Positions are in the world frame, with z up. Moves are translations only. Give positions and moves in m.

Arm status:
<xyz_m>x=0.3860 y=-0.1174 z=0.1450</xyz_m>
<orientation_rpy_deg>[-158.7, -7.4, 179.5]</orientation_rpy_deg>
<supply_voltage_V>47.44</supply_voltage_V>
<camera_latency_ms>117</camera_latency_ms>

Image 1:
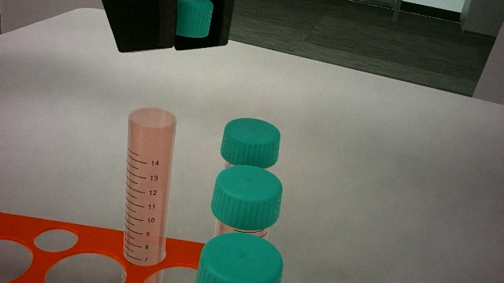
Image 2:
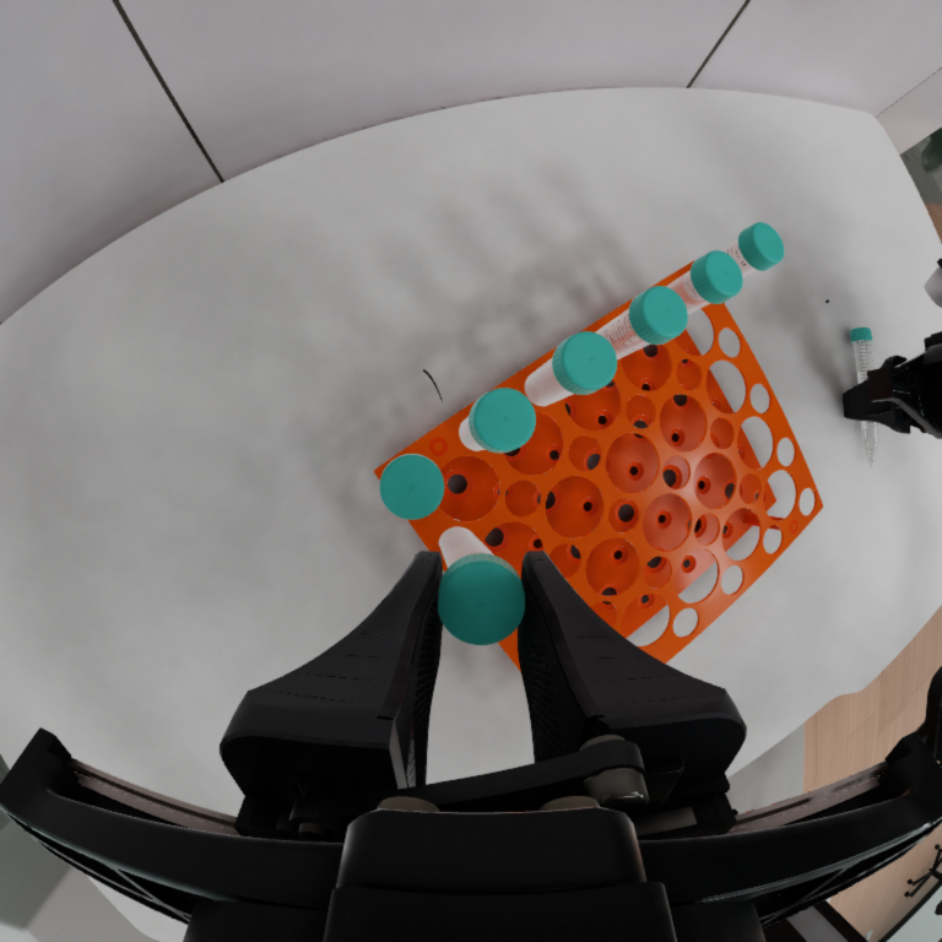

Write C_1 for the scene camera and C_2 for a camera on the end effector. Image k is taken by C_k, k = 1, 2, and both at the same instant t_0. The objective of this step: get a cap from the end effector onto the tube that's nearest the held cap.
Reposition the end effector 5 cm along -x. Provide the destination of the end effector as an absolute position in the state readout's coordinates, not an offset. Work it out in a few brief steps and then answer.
Now at x=0.3860 y=-0.1174 z=0.1450
Move by x=-0.0500 y=0.0000 z=0.0000
x: 0.3860 - 0.0500 = 0.3360
y: -0.1174 + 0.0000 = -0.1174
z: 0.1450 + 0.0000 = 0.1450
Final answer: x=0.3360 y=-0.1174 z=0.1450

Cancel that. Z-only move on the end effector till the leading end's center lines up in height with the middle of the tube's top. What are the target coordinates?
x=0.3860 y=-0.1174 z=0.1116

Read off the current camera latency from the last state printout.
117 ms
